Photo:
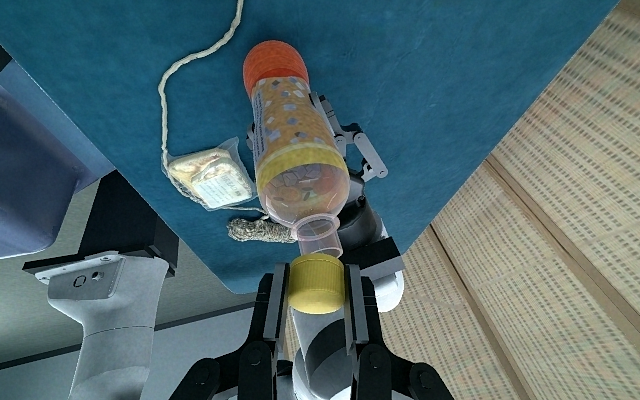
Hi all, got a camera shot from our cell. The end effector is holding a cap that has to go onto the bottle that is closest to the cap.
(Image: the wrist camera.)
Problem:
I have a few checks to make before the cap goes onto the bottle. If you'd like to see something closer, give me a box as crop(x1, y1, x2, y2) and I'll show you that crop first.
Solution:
crop(250, 220, 370, 340)
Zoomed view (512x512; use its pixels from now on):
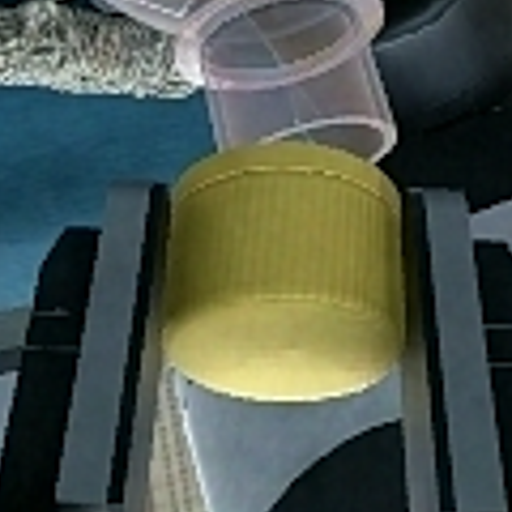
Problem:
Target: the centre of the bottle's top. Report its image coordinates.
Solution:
(311, 158)
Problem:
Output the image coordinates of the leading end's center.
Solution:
(286, 206)
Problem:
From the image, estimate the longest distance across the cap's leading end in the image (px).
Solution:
227 px
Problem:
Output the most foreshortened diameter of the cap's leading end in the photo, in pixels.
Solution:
120 px
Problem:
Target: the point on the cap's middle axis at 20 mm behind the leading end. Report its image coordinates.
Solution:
(281, 354)
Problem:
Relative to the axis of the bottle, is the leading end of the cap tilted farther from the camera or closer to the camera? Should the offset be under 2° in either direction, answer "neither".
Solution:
Farther
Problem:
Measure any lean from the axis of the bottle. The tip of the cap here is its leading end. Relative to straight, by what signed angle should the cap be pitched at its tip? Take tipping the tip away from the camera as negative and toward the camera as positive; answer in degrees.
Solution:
+13.9°
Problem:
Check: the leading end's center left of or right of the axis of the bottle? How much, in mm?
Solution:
Left, 5.1 mm
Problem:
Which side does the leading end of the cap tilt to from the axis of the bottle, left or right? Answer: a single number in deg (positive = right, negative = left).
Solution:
13.8
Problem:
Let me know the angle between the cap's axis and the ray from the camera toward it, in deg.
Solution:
59.4°
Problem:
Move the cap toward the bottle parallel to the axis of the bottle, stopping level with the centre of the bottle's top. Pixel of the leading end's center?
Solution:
(274, 160)
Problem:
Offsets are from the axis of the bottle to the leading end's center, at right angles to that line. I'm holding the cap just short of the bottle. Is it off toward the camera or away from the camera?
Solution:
It's off toward the camera.
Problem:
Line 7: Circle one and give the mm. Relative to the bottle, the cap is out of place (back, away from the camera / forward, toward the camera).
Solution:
Forward, toward the camera, 3.3 mm
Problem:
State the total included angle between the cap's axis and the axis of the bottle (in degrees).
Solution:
19.5°
